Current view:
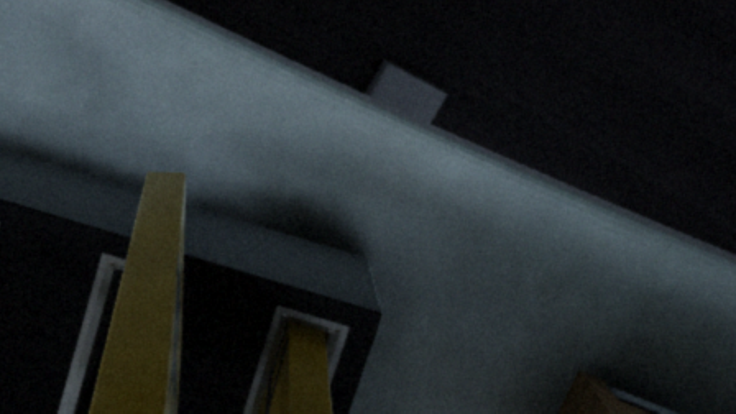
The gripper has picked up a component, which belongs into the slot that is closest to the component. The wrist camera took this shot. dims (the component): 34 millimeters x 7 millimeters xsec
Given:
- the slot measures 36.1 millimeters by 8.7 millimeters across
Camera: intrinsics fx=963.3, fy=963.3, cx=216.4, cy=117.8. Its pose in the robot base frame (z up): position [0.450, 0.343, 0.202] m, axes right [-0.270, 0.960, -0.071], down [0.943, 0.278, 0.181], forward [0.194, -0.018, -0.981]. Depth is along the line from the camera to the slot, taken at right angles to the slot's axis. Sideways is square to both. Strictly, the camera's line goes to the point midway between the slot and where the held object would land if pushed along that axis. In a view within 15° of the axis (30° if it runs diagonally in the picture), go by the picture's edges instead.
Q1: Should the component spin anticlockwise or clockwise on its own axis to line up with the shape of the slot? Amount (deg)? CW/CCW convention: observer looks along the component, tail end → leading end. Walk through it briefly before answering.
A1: Across its leading end, its midline runs from [145, 260] to [183, 261]
Matched to the slot, that would run from [146, 256] to [182, 266]
So it's rolled about 14° anticlockwise
=> clockwise, 14 degrees
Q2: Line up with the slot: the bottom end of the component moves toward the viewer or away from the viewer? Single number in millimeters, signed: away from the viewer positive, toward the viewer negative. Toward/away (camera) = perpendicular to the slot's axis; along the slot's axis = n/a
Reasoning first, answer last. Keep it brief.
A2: Leading end at [164, 261], slot at [109, 362]
Gap along the axis ≈ 2.0 mm
Pushed straight in, it lands at [165, 257]
Its miss has a component of 118.3 px toward the viewer
Scale that way ≈ 5.0 px/mm
Offset = 118.3 / 5.0 = 23.7 mm
=> 23.7
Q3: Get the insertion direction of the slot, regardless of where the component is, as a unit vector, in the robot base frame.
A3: [0.00, 0.00, -1.00]
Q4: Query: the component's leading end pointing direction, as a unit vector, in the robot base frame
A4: [0.00, -0.08, -1.00]
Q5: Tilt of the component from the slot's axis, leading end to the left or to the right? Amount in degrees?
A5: left, 5 degrees
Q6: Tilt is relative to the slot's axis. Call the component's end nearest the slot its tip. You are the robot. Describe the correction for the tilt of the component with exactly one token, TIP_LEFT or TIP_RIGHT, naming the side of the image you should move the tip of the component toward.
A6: TIP_RIGHT
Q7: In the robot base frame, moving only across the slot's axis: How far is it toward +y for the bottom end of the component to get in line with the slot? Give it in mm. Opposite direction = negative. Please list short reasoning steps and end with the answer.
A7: Move to the right ≈ -2.4 mm, along [0.10, 0.99, 0.00]
Move away from the viewer ≈ 23.7 mm, along [0.99, -0.10, 0.00]
y: -2.4 × 0.99 + 23.7 × -0.1 = -4.7 mm
=> -4.7
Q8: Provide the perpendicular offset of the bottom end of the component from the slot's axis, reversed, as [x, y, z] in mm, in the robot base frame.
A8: [23.3, -4.8, 0.0]
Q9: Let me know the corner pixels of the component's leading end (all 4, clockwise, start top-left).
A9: [147, 171], [185, 172], [181, 348], [143, 347]
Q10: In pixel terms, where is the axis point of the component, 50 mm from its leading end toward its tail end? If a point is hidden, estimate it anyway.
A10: [147, 392]
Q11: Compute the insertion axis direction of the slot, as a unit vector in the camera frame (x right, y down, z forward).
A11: [0.07, -0.18, 0.98]
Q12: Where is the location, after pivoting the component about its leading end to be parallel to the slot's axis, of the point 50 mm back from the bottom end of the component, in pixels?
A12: [117, 384]
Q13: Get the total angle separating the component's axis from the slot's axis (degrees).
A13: 5 degrees
